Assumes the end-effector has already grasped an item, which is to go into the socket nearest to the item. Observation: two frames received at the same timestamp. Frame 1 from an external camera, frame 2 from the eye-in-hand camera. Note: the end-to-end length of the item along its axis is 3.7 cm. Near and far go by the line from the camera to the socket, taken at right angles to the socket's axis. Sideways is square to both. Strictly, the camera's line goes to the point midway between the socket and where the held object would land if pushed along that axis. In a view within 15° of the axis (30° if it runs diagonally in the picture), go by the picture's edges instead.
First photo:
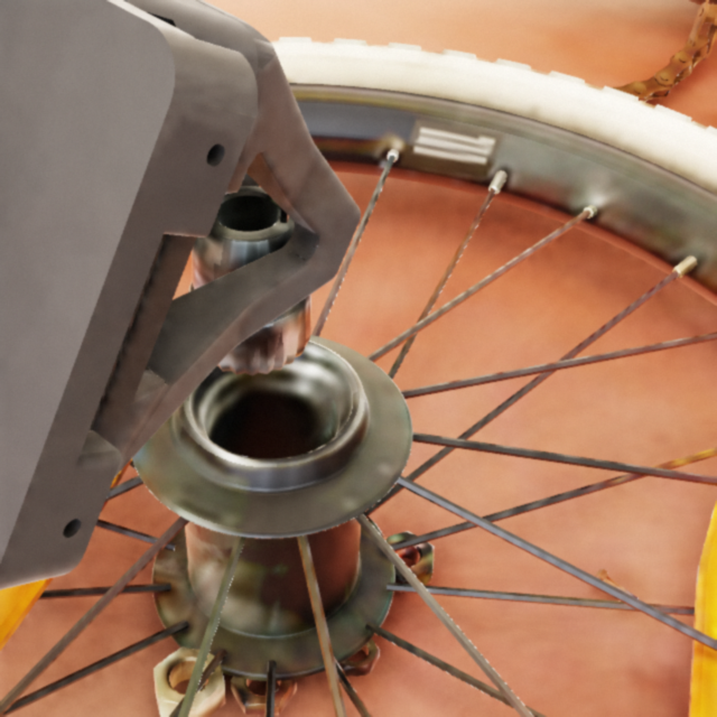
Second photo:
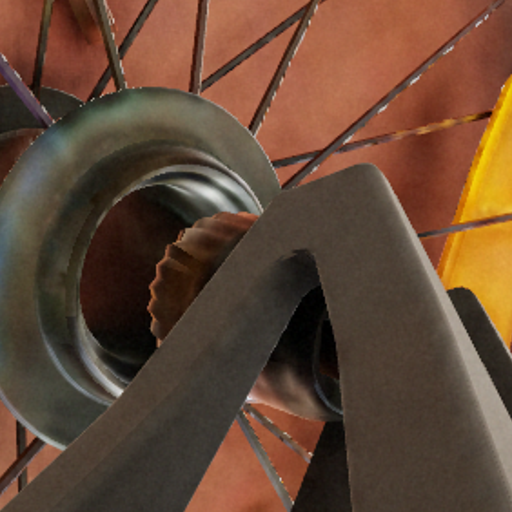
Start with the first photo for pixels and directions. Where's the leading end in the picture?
[251, 339]
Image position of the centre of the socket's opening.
[271, 395]
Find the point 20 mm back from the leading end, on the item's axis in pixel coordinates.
[249, 259]
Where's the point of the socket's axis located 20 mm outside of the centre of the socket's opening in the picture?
[270, 321]
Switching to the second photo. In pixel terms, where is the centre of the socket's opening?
[180, 280]
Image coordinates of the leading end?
[212, 294]
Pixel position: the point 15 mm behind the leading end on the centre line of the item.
[280, 315]
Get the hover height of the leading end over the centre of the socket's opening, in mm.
14.3
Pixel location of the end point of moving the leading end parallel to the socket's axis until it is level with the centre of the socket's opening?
[158, 275]
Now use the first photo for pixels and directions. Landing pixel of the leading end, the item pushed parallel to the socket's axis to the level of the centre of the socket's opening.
[252, 391]
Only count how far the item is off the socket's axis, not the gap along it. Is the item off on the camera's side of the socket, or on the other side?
the other side
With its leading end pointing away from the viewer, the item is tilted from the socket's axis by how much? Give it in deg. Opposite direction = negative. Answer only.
-1
